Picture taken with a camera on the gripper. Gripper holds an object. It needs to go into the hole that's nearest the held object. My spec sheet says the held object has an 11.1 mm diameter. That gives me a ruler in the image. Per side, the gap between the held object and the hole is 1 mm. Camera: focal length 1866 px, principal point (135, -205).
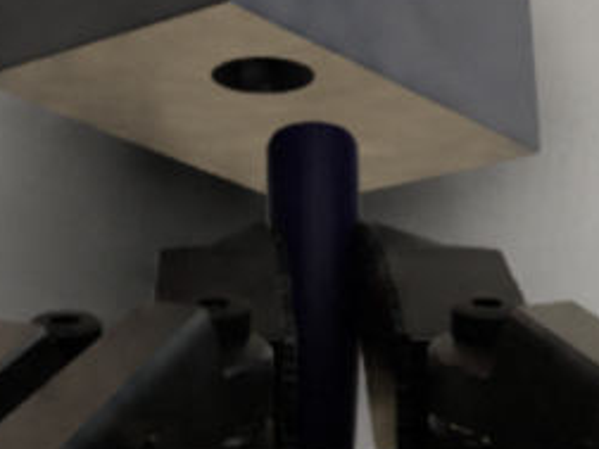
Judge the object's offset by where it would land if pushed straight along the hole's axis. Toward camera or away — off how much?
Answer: 3.7 mm toward the camera.
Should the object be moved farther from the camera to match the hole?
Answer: Yes
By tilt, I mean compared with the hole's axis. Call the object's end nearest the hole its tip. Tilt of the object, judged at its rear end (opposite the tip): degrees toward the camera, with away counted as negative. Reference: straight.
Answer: 7.7°
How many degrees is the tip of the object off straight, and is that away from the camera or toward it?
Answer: 7.7°, away from the camera
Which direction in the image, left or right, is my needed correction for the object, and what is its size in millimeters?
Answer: Left, 6.1 mm
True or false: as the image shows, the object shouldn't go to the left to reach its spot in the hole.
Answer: False
